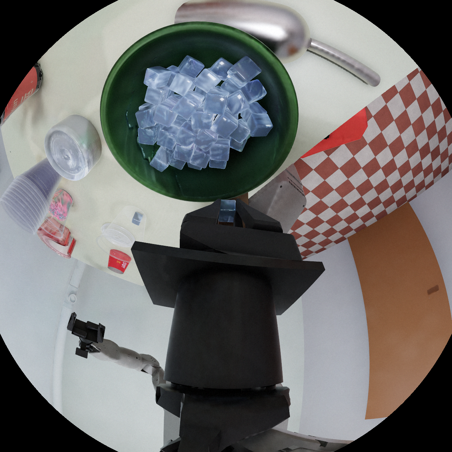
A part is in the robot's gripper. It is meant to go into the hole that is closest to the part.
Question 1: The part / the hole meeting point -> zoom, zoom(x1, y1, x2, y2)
zoom(170, 170, 270, 270)
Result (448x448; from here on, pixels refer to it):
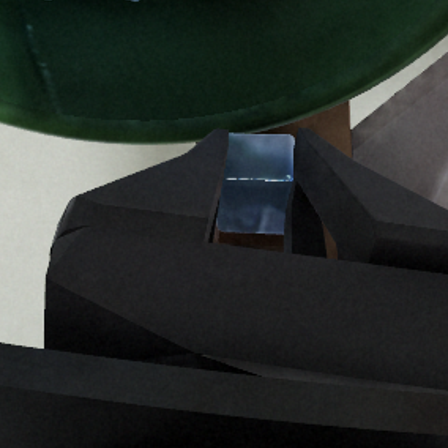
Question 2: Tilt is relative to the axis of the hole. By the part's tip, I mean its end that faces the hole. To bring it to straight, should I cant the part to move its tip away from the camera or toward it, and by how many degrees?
Tip away from the camera, 4.8°
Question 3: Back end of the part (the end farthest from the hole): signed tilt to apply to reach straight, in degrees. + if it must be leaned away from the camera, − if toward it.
-4.8°
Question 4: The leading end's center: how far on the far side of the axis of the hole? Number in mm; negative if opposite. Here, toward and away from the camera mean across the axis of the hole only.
-0.2
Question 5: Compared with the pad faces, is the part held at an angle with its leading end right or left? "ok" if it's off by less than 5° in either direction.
Right
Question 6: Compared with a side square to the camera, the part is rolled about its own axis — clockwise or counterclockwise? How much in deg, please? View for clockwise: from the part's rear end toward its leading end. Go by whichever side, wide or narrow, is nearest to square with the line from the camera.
Clockwise, 2.1°
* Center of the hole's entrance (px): [256, 214]
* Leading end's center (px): [256, 209]
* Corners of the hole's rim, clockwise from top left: [220, 183], [296, 188], [294, 247], [213, 242]
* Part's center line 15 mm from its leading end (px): [256, 164]
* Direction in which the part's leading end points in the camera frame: [0.00, 0.66, 0.75]
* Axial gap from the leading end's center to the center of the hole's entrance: 2.0 mm
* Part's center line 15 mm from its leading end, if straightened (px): [258, 168]
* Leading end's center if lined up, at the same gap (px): [256, 209]
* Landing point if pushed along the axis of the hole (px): [256, 214]
